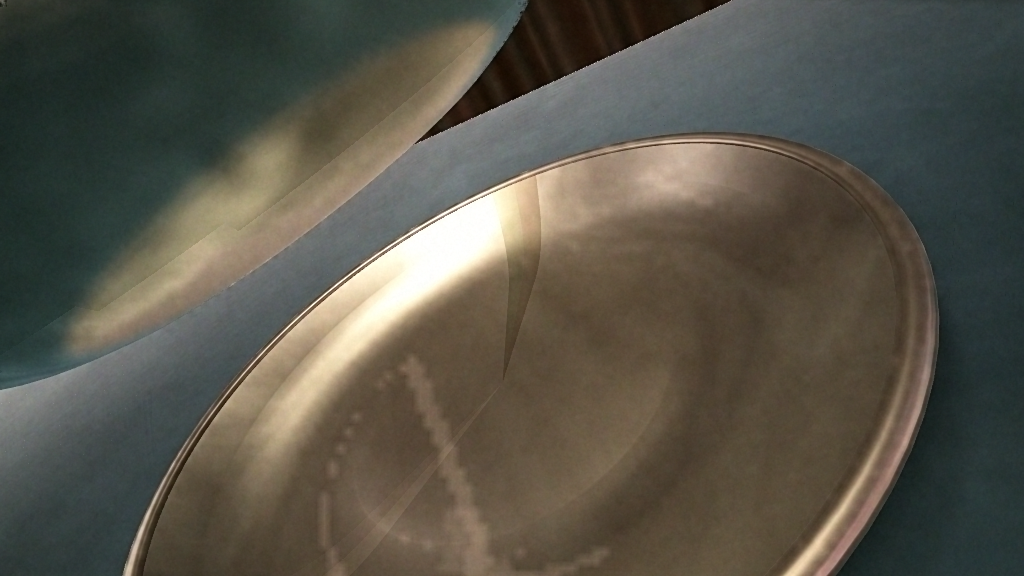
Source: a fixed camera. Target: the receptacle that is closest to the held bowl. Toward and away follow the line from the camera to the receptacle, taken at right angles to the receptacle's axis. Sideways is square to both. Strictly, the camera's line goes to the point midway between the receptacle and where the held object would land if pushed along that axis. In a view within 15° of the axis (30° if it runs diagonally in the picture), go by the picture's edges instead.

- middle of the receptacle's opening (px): x=467, y=328
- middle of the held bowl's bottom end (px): x=296, y=175
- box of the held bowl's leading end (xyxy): [60, 24, 519, 379]
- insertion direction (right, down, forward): [0.44, 0.77, 0.46]
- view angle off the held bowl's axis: 82°
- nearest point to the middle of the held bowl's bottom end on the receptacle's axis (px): x=348, y=147
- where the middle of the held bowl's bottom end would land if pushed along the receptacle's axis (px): x=421, y=349

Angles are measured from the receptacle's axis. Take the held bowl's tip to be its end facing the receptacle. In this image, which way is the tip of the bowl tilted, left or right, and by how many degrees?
Right, 5 degrees

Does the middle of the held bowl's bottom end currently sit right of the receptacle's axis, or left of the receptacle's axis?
left
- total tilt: 5°
